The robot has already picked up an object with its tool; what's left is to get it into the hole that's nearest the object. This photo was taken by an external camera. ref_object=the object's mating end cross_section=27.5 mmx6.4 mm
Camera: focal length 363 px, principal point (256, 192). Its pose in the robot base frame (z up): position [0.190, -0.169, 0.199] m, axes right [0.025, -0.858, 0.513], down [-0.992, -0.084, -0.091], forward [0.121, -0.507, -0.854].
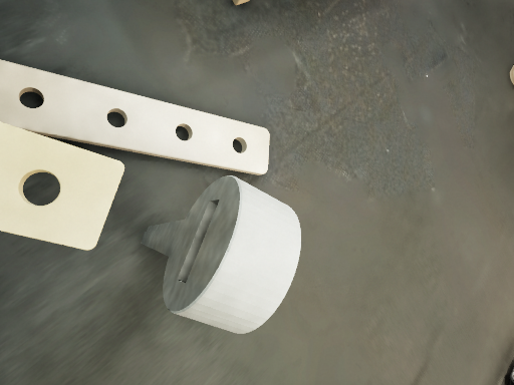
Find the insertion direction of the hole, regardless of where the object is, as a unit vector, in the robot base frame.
[-0.36, -0.93, 0.00]
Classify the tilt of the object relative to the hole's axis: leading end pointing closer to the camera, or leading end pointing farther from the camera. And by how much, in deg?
5 degrees closer
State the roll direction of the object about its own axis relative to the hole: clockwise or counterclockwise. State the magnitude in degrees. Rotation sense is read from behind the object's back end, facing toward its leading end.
4 degrees clockwise
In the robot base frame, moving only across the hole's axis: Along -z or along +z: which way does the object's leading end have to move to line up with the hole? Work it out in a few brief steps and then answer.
Move down in the image ≈ -1.3 mm, along [-0.93, 0.35, -0.12]
Move farther from the camera ≈ 4.0 mm, along [0.12, -0.04, -0.99]
z: -1.3 × -0.12 + 4.0 × -0.99 = -3.8 mm
Answer: -z
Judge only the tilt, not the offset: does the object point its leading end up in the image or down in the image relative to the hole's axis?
up
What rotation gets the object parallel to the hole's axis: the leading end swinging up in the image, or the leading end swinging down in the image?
down
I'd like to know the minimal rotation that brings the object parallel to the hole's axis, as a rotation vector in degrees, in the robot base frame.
[6, -2, -7]
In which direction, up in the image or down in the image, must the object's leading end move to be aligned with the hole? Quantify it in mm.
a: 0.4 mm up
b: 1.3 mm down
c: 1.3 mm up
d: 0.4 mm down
c
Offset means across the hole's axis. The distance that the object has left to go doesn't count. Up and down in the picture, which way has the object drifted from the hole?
Down
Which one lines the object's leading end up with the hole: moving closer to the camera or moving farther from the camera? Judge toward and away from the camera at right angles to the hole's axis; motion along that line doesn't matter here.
farther
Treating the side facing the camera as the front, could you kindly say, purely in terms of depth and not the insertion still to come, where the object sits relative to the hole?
In front of it
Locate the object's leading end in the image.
(111, 206)
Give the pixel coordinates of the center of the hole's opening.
(198, 239)
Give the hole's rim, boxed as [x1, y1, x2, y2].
[176, 199, 219, 283]
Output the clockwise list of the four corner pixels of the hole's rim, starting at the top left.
(209, 200), (219, 199), (185, 283), (176, 279)
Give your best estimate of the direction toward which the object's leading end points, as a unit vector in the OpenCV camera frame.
[0.88, 0.31, 0.37]
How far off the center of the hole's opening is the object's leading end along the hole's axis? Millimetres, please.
31.0 mm
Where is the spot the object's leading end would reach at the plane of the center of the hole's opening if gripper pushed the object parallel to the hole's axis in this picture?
(200, 244)
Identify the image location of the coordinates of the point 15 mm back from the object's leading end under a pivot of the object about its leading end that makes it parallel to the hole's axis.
(60, 184)
